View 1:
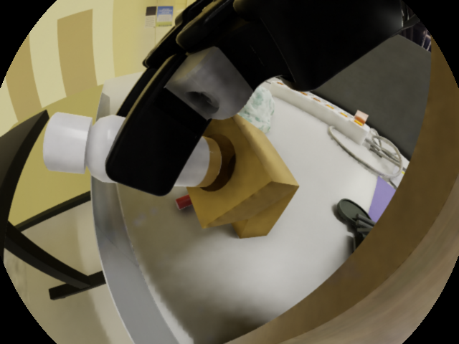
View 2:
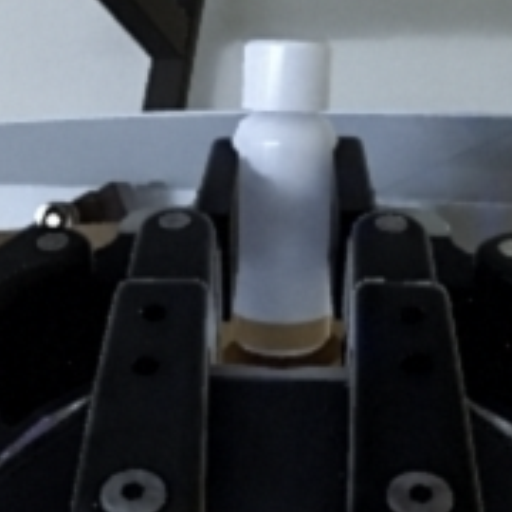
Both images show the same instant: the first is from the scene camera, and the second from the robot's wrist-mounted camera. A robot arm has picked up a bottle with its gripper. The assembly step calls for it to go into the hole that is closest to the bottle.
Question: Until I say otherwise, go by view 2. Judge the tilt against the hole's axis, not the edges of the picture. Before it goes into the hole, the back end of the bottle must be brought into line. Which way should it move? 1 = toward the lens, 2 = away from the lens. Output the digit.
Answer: 1
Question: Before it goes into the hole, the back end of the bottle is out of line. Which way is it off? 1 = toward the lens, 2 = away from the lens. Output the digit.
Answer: 2
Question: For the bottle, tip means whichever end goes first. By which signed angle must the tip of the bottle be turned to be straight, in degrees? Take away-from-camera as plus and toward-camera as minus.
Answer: +4°
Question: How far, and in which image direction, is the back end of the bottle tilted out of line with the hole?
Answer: 7° to the right
